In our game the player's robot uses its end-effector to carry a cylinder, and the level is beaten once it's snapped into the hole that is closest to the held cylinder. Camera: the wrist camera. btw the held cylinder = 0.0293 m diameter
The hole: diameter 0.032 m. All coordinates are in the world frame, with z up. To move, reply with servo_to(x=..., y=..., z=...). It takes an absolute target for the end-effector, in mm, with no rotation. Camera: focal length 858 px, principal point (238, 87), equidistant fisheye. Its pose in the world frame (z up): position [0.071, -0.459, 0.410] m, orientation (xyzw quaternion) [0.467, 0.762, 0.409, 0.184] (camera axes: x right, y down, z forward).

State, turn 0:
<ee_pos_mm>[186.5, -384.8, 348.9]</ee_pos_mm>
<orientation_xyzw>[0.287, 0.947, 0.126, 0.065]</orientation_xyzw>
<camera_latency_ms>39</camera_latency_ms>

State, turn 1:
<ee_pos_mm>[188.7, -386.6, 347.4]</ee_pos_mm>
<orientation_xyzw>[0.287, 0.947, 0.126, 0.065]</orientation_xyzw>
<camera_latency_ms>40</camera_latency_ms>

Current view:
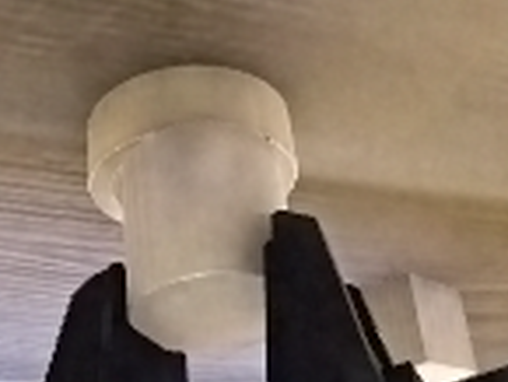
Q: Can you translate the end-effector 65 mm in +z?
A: servo_to(x=188.7, y=-386.6, z=412.4)
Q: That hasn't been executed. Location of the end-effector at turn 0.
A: [186.5, -384.8, 348.9]
